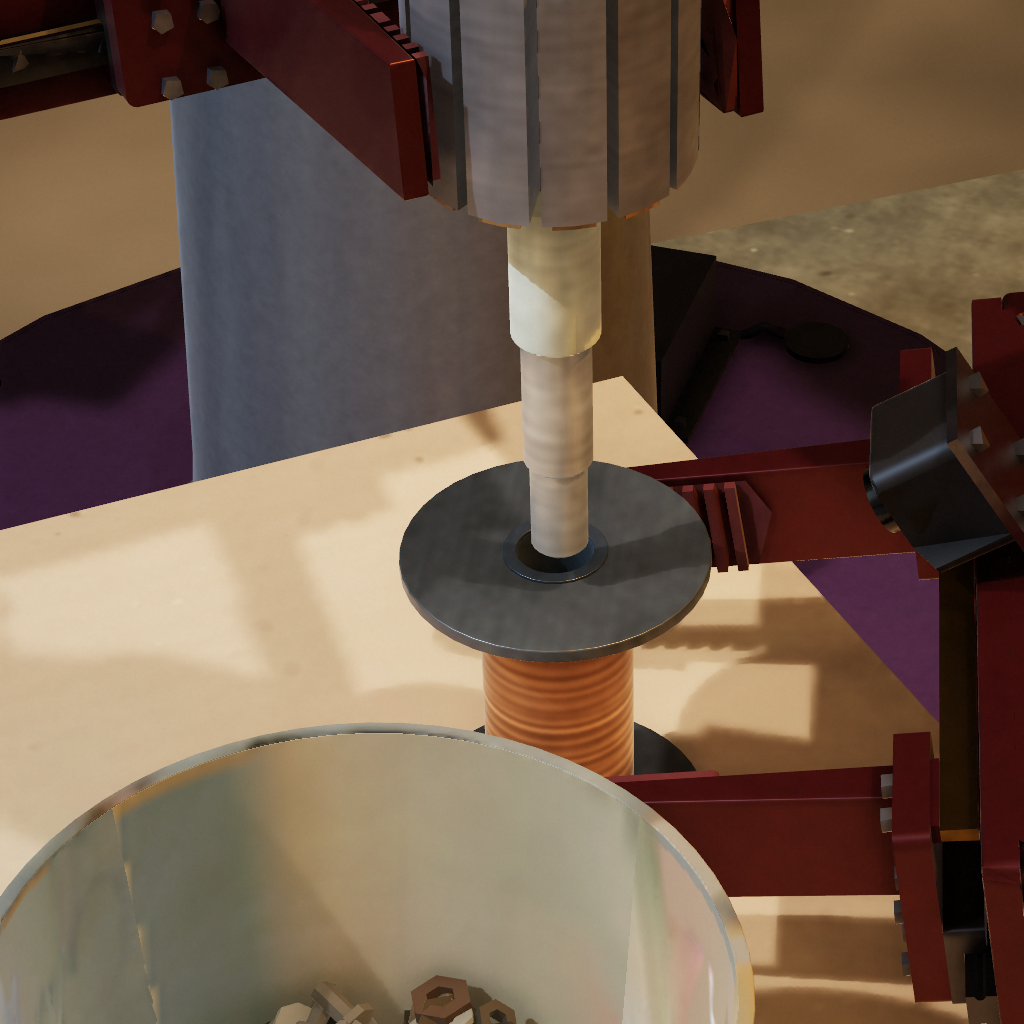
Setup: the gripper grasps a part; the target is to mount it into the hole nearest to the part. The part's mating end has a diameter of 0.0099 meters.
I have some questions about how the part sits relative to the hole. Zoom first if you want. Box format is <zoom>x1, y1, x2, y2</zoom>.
<zoom>400, 410, 730, 740</zoom>
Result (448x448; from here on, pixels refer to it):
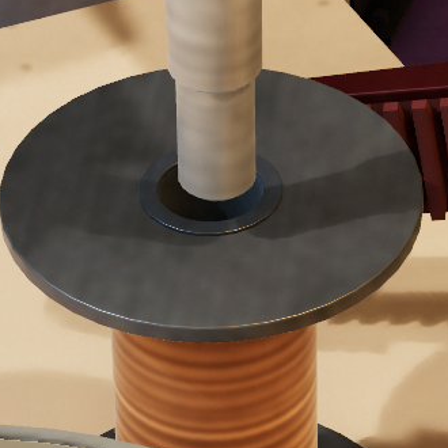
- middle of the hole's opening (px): (210, 188)
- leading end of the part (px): (217, 181)
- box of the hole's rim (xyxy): [157, 155, 263, 220]
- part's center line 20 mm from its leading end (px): (214, 56)
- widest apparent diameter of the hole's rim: 105 px
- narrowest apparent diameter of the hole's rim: 65 px
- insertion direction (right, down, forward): [0.03, 0.79, 0.61]
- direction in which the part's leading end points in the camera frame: [0.02, 0.78, 0.62]

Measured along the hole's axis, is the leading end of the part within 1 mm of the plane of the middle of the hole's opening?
no
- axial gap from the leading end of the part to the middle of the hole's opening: 7.2 mm
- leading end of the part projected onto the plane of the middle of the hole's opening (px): (217, 225)
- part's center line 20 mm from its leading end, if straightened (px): (214, 55)

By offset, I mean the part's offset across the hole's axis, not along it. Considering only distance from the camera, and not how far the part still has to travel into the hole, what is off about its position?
It is too close to the camera

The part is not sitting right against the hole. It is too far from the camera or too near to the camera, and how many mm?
Too near to the camera, by 7.8 mm.

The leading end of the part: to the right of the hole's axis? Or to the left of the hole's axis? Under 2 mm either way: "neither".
neither

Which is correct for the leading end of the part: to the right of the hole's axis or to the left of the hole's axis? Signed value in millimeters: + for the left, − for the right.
-0.9
